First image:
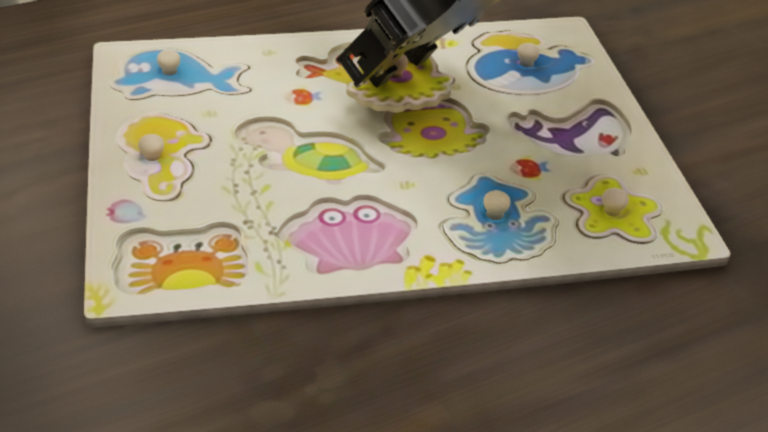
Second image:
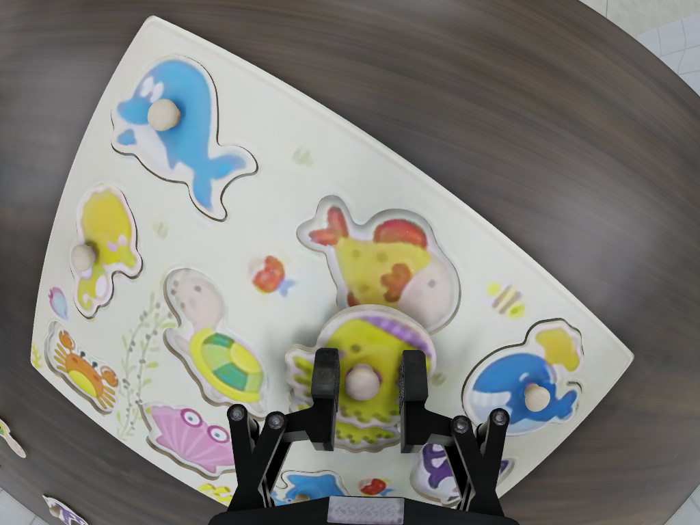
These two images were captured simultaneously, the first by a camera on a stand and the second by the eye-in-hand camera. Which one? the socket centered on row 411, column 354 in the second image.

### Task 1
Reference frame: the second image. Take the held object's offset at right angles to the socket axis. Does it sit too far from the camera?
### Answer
No.
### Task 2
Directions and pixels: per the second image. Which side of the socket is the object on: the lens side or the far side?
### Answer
the lens side
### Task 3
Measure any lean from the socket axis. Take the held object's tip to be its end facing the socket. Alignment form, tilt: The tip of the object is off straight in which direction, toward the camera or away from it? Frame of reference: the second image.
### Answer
The tip is off straight by 3° toward the camera.
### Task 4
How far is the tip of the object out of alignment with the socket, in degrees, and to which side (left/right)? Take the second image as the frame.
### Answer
2 degrees, right
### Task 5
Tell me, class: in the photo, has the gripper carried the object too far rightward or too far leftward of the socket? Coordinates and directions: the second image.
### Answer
It has carried it too far rightward.
